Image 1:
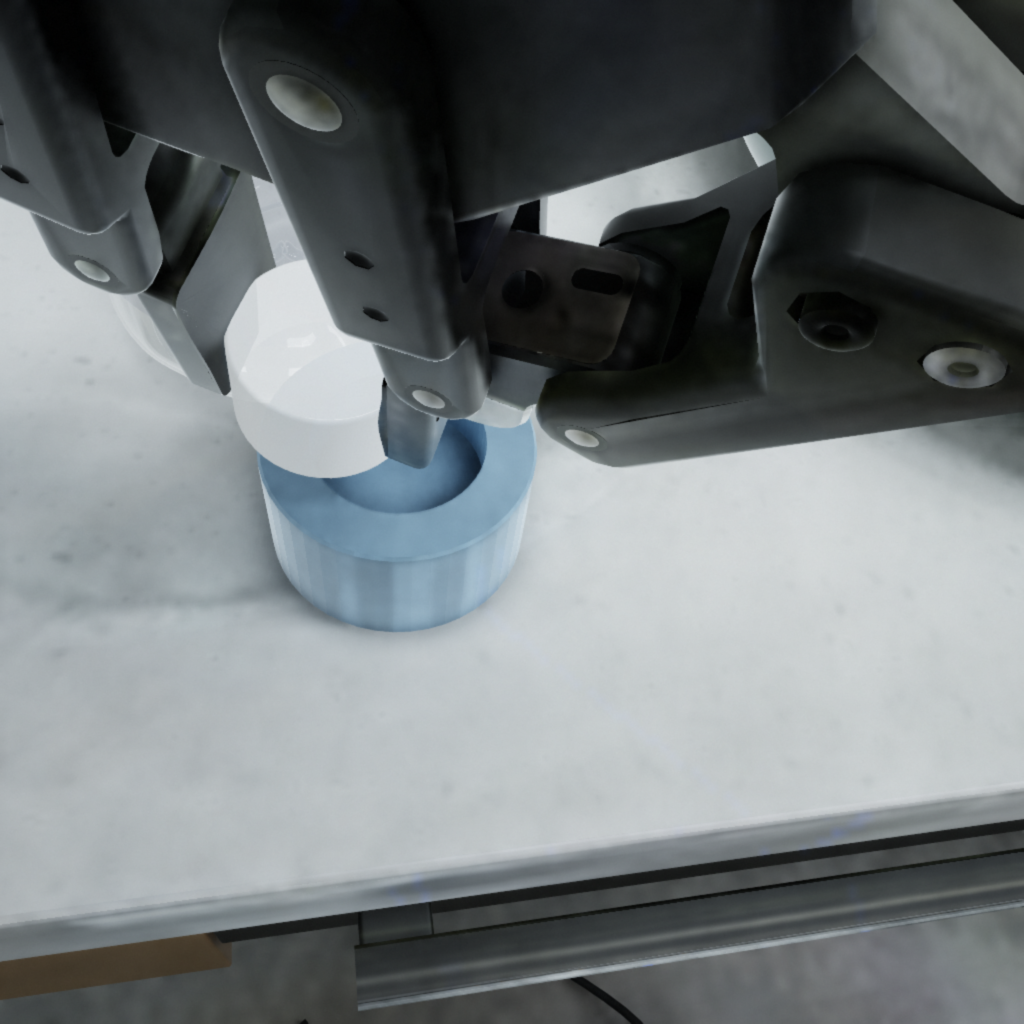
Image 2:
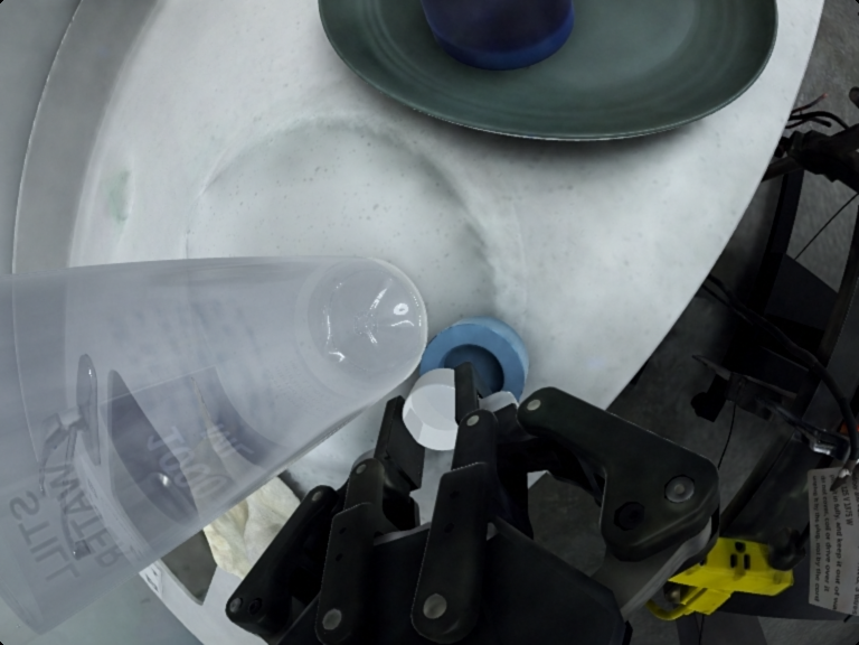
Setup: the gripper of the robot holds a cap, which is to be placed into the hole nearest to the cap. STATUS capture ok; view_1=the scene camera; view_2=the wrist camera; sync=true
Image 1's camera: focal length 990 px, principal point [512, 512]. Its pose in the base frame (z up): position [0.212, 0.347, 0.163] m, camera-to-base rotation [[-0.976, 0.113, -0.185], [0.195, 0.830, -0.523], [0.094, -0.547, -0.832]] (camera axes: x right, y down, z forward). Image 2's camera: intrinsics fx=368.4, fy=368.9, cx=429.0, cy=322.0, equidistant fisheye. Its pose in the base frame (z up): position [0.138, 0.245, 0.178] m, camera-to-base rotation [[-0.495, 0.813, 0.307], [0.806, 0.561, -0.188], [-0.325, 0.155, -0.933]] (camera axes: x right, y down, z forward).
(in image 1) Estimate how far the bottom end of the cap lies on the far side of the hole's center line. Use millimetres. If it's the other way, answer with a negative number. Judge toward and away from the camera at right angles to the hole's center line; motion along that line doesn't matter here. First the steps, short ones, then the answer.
Image 1: leading end at [326, 397], hole at [398, 439]
Image 2: leading end at [444, 400], hole at [469, 377]
Let g be the gap along the axis, d the offset away from image 1's camera, and s the offset to the right in image 1
s ≈ -11.8 mm
In image 1 it looks 6.9 mm out along the axis: 0.61 g + 0.79 d + 0.04 s = 6.9
In image 2 it looks -2.6 mm across the axis (right is positive): -1.0 d + 0.04 s = -2.6
Solving: g = 9.3 mm, d = 2.1 mm
Final answer: 2.1
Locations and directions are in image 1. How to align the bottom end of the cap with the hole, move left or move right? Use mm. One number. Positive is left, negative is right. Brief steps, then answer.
Leading end at [326, 397], hole at [398, 439]
Gap along the axis ≈ 9.4 mm
Pushed straight in, it lands at [329, 432]
Its miss has a component of 68.8 px left
Scale that way ≈ 5.85 px/mm
Offset = 68.8 / 5.85 = 11.8 mm
Final answer: -11.8
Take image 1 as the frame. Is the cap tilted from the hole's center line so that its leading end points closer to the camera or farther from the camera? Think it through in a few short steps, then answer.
If it were straight, the cap would be seen about 40° from end-on
It's seen about 31° from end-on
Its tail end leans 40 - 31 = 9° closer to the camera, so its leading end points farther from the camera
Final answer: Farther
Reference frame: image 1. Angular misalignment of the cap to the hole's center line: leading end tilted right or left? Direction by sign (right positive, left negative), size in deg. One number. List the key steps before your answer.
Leading end at [326, 397]
10 mm back along its center line: [326, 364]
If it were straight, that would be at [322, 356]
The difference has a component of 4.1 px right
At about 6.53 px/mm, that's 4.1 / 6.53 = 0.6 mm
Its tail end leans asin(0.6 / 10) = 3° that way, so its leading end points left
Final answer: -3
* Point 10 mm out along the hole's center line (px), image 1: [398, 402]
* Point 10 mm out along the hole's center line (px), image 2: [464, 384]
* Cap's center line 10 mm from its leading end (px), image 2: [441, 410]
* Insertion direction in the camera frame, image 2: [0.33, -0.15, 0.93]
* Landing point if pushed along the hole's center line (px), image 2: [450, 393]
